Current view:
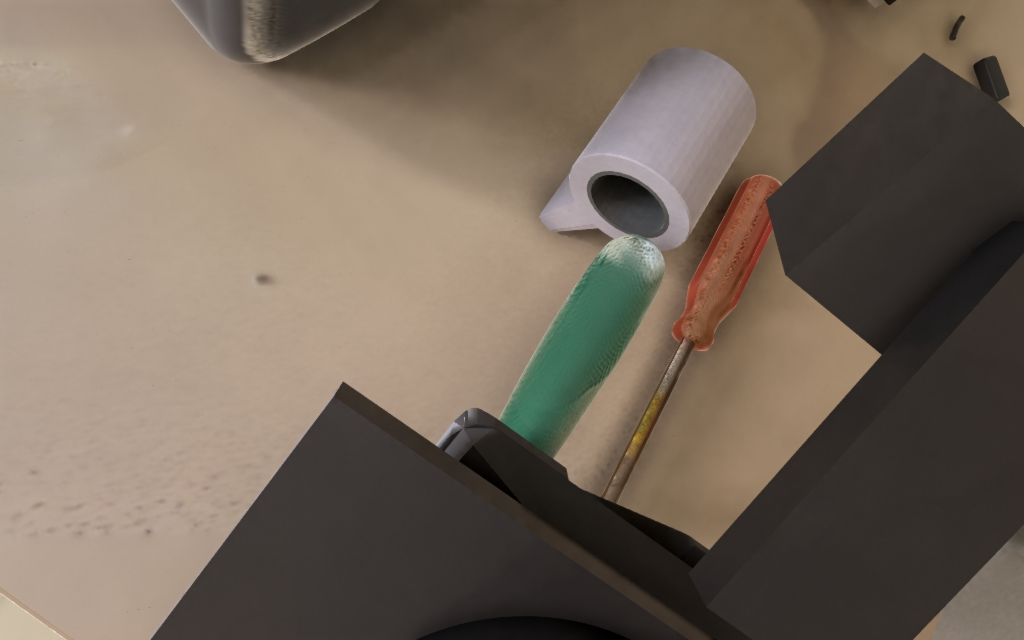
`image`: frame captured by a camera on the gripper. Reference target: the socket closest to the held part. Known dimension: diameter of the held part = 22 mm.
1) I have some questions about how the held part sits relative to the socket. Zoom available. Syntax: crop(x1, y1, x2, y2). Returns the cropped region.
crop(440, 70, 830, 460)
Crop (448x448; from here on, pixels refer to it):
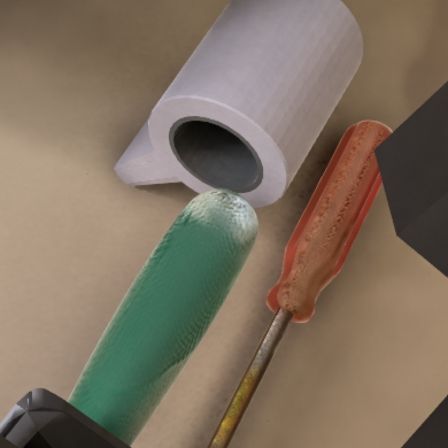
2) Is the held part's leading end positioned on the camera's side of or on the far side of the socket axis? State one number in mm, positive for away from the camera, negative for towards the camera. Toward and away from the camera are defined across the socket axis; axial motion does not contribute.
+0.1
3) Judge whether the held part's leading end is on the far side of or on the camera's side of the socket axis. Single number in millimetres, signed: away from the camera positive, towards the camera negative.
+0.1
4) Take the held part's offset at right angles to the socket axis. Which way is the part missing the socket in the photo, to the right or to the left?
It's missing it to the right.
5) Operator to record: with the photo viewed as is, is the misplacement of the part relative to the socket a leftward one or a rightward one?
Rightward
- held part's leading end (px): (236, 198)
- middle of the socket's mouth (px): (215, 156)
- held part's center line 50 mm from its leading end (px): (139, 357)
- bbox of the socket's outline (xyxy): [173, 120, 258, 189]
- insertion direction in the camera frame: [0.52, -0.77, 0.36]
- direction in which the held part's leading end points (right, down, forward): [0.53, -0.80, 0.30]
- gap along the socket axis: 7.7 mm
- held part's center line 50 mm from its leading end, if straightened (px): (141, 353)
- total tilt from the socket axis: 4.0°
